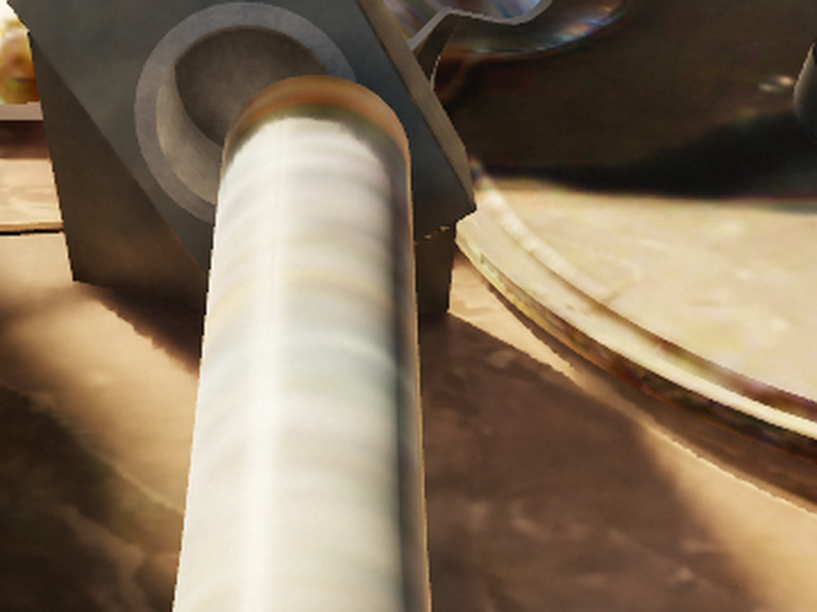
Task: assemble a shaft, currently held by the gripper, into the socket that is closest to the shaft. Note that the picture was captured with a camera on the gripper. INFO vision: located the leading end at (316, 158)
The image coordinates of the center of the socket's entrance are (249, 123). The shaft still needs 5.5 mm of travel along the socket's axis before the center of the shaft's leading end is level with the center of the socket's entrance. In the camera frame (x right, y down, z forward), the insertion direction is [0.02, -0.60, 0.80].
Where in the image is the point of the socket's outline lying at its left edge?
(155, 108)

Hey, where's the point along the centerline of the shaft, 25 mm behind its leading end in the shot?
(313, 259)

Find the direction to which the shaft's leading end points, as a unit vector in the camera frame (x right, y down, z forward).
[0.01, -0.76, 0.65]

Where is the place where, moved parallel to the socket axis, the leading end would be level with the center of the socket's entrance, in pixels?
(317, 145)

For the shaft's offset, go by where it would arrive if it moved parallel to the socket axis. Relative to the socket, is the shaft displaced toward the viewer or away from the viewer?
Away from the viewer

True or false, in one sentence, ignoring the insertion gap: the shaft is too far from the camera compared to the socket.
True, it is too far from the camera.

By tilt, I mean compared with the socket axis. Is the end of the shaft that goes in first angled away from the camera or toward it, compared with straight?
toward

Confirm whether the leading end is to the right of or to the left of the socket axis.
Right

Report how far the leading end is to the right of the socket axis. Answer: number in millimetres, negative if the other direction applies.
10.8

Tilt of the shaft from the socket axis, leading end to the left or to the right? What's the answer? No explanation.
Left

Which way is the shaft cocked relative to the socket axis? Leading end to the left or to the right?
Left
